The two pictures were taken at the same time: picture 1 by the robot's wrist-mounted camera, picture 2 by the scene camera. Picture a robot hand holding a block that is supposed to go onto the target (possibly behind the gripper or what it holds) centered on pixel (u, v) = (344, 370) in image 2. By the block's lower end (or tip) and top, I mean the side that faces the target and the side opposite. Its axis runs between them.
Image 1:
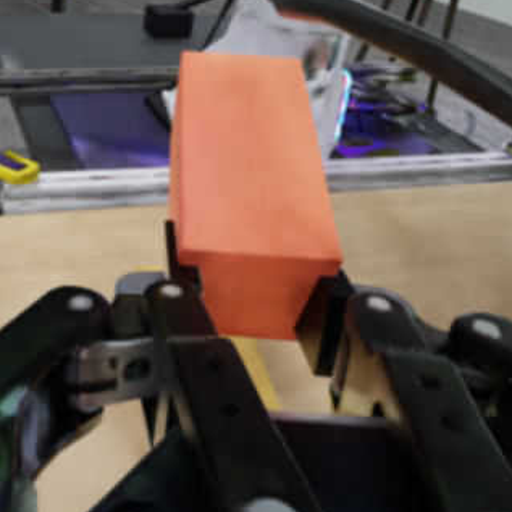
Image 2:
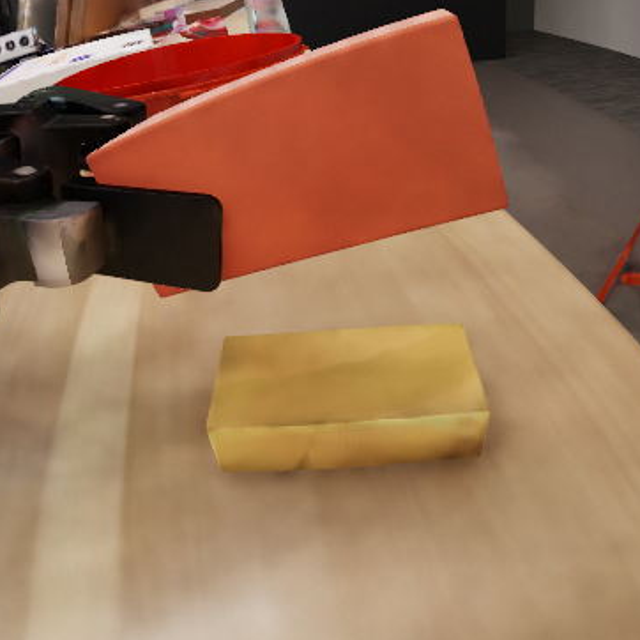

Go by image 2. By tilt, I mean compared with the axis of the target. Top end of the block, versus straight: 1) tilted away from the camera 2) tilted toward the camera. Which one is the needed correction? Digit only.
2

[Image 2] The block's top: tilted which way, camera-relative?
Away from the camera.

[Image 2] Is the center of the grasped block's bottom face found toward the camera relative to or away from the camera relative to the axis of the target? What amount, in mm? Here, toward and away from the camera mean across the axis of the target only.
0 mm

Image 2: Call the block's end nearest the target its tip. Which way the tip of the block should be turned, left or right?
It should be turned to the left.

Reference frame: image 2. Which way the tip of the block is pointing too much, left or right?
It points too much to the right.

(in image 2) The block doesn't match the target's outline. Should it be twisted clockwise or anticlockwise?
anticlockwise

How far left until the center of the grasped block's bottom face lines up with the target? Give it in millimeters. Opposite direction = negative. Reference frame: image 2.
0
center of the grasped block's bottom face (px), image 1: (227, 225)
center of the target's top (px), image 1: (201, 332)
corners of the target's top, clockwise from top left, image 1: (134, 263), (229, 266), (289, 424), (161, 423)
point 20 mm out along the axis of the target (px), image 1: (211, 287)
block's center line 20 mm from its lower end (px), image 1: (238, 180)
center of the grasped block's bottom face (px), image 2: (330, 221)
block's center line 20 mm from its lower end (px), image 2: (297, 140)
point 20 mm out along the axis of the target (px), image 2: (340, 311)
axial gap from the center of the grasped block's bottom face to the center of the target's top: 45 mm
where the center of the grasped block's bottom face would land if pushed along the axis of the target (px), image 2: (343, 370)
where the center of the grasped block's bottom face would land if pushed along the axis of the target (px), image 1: (201, 333)
